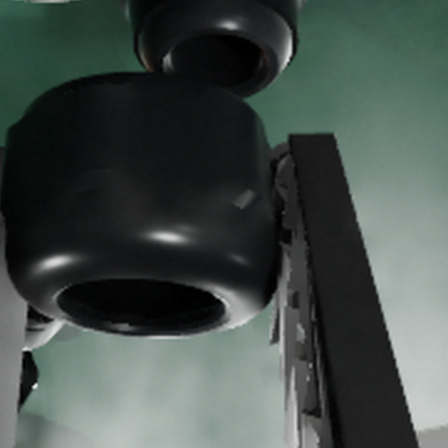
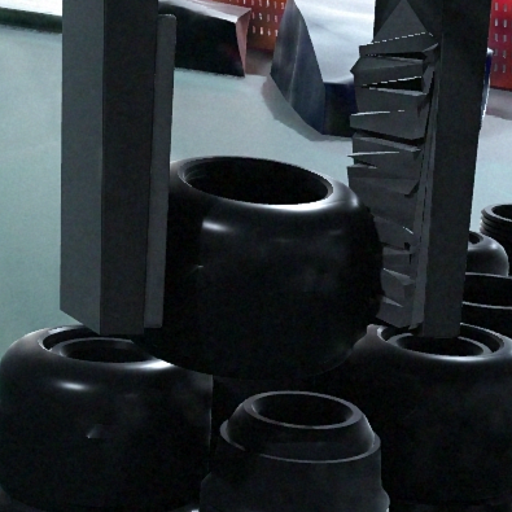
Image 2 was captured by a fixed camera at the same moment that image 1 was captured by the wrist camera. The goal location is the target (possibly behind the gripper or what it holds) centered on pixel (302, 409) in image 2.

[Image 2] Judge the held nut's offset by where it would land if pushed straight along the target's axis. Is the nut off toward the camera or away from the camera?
toward the camera

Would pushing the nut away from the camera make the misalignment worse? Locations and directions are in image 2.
No

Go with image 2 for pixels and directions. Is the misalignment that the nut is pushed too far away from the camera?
No

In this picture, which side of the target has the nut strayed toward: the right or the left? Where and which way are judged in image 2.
It has strayed toward the left.

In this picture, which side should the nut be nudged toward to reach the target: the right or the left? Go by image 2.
It should be nudged toward the right.

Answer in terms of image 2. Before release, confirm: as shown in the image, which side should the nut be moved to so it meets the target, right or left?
Right

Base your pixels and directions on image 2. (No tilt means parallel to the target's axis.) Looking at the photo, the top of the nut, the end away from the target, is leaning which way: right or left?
right

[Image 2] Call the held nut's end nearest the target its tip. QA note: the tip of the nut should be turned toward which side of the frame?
Right

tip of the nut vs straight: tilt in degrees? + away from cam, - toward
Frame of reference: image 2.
+6°

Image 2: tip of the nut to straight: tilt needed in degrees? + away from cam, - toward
-6°

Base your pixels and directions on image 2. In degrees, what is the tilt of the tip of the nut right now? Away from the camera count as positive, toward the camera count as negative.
+6°
